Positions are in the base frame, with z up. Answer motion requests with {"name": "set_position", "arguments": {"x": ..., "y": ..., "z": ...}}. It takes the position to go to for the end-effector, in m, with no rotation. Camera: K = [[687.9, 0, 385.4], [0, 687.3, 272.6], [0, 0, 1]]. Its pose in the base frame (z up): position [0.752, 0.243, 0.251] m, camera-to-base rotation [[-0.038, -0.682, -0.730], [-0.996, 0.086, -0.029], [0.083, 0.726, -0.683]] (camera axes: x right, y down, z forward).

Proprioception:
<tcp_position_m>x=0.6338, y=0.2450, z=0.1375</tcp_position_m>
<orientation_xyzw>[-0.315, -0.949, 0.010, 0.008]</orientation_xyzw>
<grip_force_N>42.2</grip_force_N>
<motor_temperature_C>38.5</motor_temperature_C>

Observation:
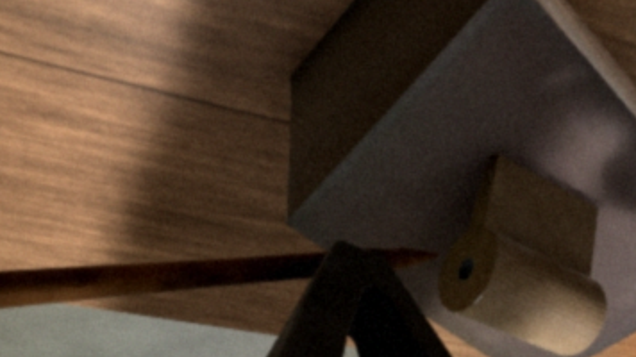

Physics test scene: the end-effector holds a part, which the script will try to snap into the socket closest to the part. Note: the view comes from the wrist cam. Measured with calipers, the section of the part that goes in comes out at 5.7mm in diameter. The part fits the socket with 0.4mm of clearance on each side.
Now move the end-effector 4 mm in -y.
{"name": "set_position", "arguments": {"x": 0.6338, "y": 0.2410, "z": 0.1375}}

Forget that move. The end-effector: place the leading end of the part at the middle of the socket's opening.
{"name": "set_position", "arguments": {"x": 0.6253, "y": 0.2362, "z": 0.1357}}
